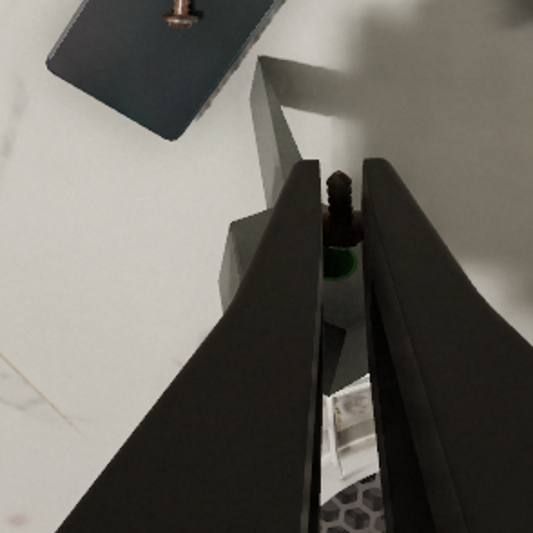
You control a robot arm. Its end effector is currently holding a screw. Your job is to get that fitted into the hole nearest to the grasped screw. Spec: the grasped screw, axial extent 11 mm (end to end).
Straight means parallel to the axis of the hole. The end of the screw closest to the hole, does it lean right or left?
It leans right.

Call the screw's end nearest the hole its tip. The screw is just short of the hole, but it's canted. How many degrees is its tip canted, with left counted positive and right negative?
-13.3°

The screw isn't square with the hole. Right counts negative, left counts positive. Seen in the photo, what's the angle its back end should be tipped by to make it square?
-13.3°

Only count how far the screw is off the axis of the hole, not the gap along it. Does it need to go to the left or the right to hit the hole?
left

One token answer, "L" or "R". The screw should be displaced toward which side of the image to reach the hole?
L

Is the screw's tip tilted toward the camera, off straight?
No.

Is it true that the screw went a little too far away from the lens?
No

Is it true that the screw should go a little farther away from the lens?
Yes
